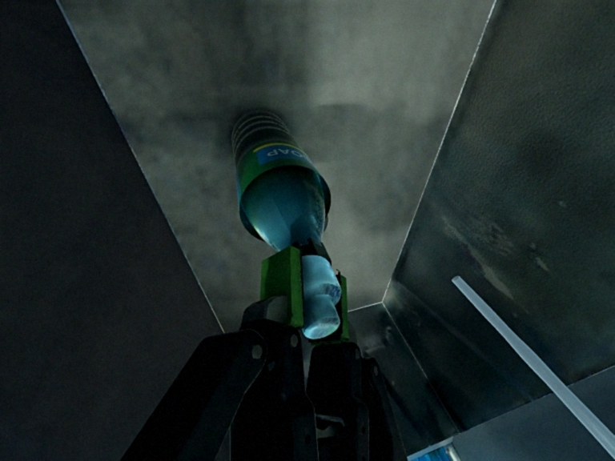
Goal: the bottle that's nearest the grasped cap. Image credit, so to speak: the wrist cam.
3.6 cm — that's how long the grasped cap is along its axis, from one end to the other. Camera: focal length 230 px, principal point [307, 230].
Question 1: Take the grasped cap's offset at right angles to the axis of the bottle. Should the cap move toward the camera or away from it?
away
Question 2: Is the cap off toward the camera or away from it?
toward
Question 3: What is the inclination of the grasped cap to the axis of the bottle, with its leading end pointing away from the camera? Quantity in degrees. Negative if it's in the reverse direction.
0.1
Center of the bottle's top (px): [311, 272]
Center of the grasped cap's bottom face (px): [303, 274]
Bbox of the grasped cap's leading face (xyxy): [274, 253, 329, 292]
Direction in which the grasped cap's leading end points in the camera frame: [-0.29, -0.62, 0.73]
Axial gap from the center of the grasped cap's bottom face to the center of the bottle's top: 4 mm
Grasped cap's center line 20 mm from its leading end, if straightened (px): [312, 302]
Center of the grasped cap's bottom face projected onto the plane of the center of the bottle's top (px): [301, 269]
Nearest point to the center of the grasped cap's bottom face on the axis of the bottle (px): [313, 277]
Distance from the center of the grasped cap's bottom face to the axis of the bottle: 9 mm
